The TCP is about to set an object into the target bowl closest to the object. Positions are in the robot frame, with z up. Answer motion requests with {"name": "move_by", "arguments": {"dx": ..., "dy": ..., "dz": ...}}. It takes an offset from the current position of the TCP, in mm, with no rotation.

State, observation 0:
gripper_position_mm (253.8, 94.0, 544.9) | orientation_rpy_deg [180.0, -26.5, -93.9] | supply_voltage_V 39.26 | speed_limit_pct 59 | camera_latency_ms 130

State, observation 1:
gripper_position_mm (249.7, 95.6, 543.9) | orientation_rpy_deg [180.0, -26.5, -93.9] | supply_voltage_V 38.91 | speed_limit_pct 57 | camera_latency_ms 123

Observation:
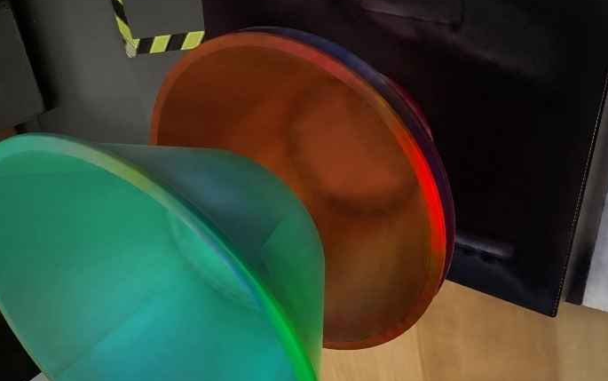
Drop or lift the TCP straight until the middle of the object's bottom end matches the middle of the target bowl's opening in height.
{"name": "move_by", "arguments": {"dx": 0.0, "dy": 0.0, "dz": -14.2}}
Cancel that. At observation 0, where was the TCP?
(253.8, 94.0, 544.9)
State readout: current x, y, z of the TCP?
(249.7, 95.6, 543.9)
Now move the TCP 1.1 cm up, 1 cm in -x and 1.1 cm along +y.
{"name": "move_by", "arguments": {"dx": -10.0, "dy": 11.0, "dz": 11.0}}
